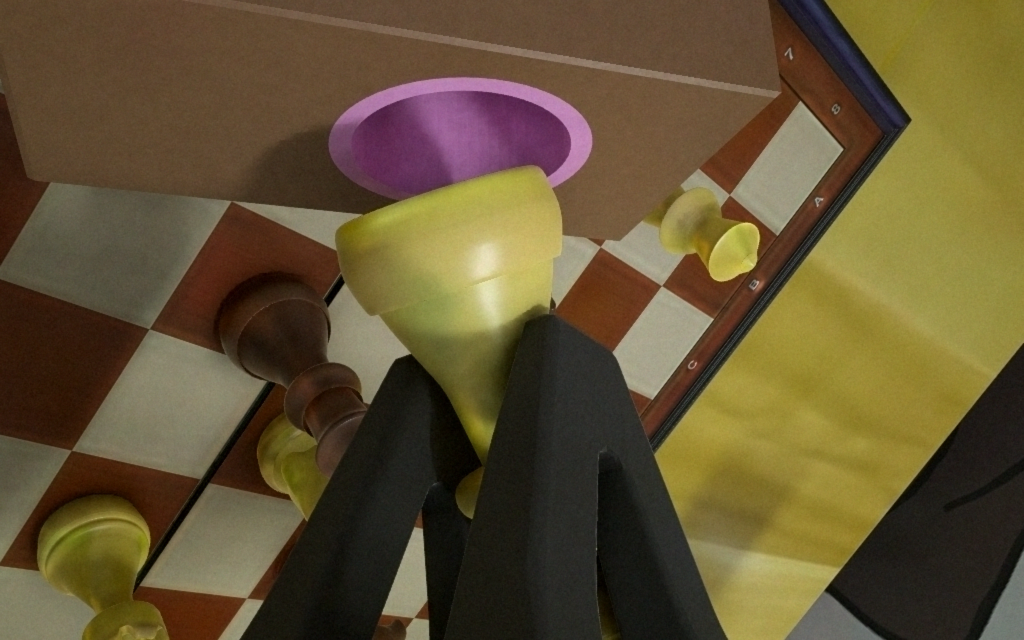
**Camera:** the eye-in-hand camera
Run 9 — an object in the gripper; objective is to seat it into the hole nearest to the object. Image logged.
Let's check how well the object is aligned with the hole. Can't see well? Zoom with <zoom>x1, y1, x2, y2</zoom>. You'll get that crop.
<zoom>180, 0, 710, 530</zoom>
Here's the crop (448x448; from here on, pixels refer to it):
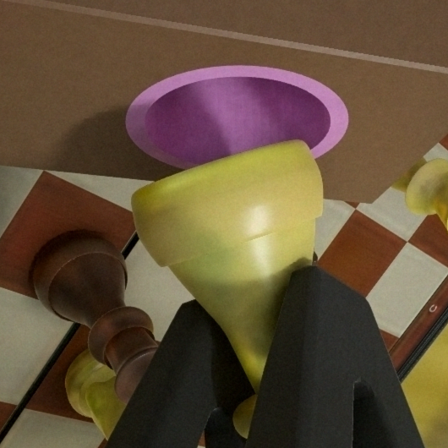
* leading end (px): x=217, y=167
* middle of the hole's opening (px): x=237, y=127
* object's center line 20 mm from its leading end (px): x=263, y=307
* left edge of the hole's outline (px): x=144, y=128
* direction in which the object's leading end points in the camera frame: [-0.31, -0.95, -0.07]
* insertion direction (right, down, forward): [-0.04, -0.95, 0.32]
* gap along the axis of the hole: 8.3 mm
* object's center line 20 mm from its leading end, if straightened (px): x=219, y=309
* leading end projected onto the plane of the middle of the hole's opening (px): x=216, y=112
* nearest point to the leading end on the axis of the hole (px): x=239, y=180
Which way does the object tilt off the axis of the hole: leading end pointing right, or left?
left
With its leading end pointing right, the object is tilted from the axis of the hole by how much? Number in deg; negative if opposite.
-17
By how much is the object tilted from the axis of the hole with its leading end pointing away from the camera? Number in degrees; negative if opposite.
-22
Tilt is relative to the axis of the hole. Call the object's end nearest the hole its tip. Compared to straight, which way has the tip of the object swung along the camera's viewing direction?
Toward the camera
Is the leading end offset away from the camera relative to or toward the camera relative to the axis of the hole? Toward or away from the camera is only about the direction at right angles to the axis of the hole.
toward
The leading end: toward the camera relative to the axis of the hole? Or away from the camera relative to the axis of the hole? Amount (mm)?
toward, 4.2 mm
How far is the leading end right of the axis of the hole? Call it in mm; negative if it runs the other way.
-3.0
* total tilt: 27°
